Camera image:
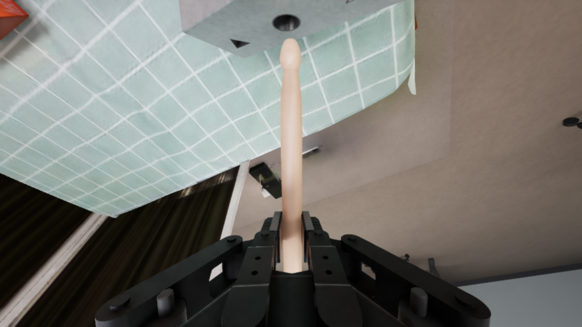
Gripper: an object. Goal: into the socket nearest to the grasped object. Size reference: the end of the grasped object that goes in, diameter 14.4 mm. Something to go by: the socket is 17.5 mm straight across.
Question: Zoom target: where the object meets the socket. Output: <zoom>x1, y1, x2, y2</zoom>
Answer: <zoom>200, 0, 380, 180</zoom>
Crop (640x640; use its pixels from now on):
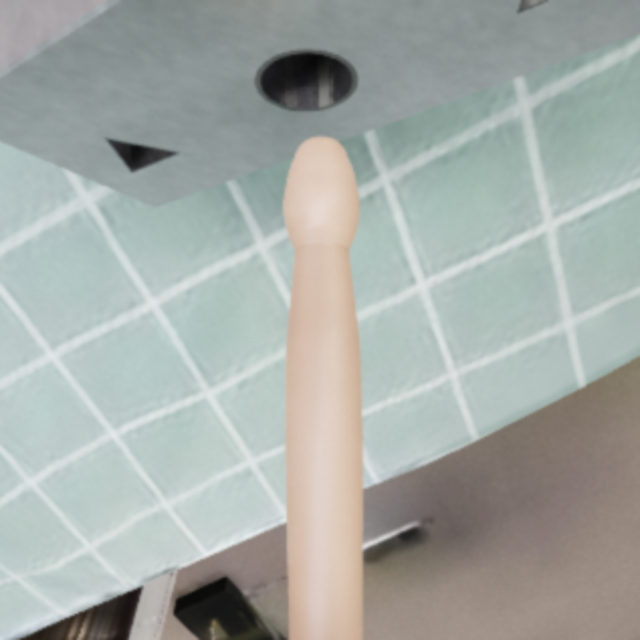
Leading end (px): [320, 142]
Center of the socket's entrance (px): [306, 82]
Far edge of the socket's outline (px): [307, 108]
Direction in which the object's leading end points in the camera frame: [-0.01, -0.98, -0.21]
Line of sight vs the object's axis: 68°
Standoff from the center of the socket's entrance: 13 mm
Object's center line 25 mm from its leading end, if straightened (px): [324, 285]
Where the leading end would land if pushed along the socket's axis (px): [319, 64]
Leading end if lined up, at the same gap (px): [308, 157]

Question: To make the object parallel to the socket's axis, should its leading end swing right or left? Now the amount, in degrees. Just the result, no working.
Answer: 1° left

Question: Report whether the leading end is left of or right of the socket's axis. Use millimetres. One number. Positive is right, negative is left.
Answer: 2

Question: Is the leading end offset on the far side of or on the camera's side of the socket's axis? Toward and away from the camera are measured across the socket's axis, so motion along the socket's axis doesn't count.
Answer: Camera's side

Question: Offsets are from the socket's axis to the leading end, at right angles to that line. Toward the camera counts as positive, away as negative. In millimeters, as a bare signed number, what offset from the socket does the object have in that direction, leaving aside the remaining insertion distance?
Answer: 5

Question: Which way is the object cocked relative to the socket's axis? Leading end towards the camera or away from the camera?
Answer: Towards

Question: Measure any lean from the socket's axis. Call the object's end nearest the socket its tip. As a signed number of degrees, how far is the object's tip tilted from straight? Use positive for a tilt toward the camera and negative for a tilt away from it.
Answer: +3°
